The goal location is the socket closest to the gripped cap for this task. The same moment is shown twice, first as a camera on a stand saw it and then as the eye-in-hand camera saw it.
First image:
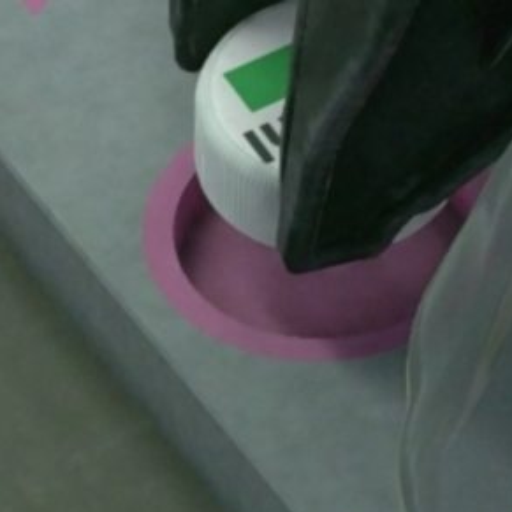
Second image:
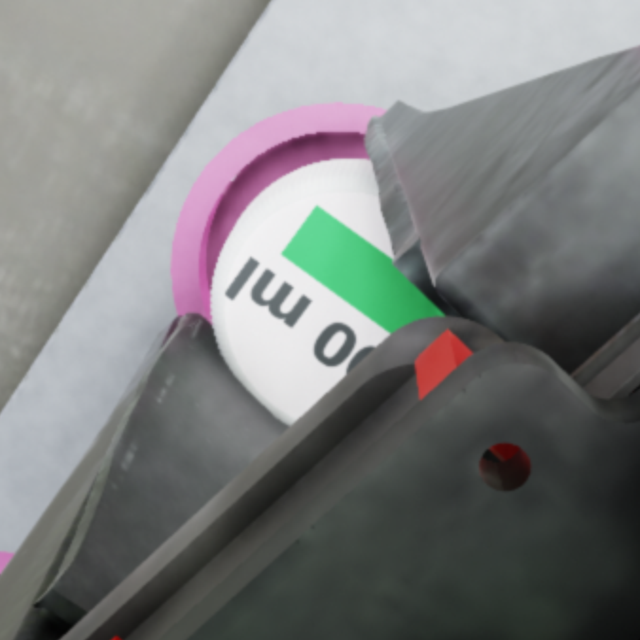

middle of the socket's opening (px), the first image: (323, 224)
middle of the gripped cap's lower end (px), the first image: (328, 152)
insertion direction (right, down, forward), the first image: [0.09, 0.63, 0.77]
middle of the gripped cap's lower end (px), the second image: (351, 288)
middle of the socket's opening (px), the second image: (338, 271)
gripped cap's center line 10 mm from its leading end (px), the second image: (346, 307)
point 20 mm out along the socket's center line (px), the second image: (332, 298)
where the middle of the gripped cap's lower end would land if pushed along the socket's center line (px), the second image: (353, 274)
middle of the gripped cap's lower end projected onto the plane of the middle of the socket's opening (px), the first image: (332, 214)
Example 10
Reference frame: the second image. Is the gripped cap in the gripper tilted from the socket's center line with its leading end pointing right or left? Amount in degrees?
2° right
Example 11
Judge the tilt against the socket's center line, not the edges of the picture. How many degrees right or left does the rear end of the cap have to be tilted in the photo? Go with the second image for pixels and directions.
2° right.
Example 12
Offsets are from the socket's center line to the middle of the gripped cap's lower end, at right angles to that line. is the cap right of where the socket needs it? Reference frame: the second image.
yes
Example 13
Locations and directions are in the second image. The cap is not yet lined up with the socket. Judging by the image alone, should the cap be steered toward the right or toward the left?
Toward the left
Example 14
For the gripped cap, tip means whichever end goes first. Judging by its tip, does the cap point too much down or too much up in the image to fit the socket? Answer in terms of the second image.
up
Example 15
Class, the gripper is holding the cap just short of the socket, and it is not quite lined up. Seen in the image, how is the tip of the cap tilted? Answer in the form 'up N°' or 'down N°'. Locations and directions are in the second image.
up 3°
